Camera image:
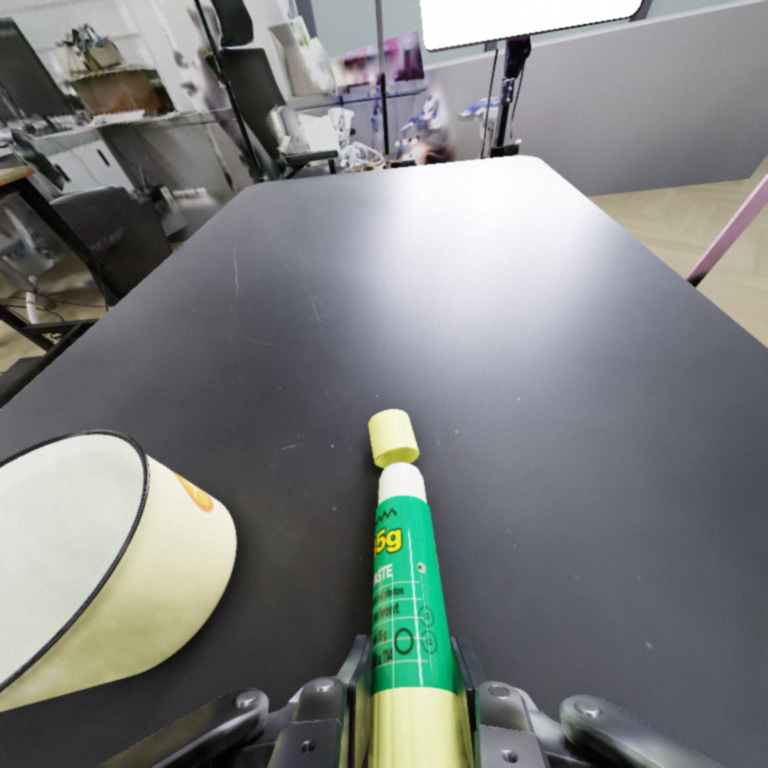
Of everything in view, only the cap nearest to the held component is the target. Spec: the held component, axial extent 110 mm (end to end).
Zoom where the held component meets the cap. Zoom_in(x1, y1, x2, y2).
zoom_in(330, 420, 610, 700)
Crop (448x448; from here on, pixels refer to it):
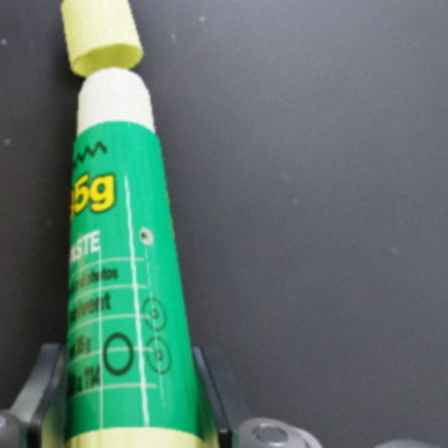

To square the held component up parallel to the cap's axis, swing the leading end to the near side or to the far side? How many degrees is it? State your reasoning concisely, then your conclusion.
If it were straight, the held component would be seen about 69° from end-on
It's seen about 49° from end-on
Its back end leans 69 - 49 = 20° to the near side, so its leading end points to the far side
Final answer: near side, 20°

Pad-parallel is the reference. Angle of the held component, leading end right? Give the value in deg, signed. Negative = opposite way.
-2

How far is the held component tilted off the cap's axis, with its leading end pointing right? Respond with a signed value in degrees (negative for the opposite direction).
8
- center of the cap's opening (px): (107, 61)
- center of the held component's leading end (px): (113, 89)
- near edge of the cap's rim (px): (103, 46)
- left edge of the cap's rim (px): (74, 69)
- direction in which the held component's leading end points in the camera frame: [0.00, -0.52, 0.86]

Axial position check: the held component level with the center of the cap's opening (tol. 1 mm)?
no
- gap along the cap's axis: 12.7 mm
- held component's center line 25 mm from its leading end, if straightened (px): (128, 157)
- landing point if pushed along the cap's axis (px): (106, 59)
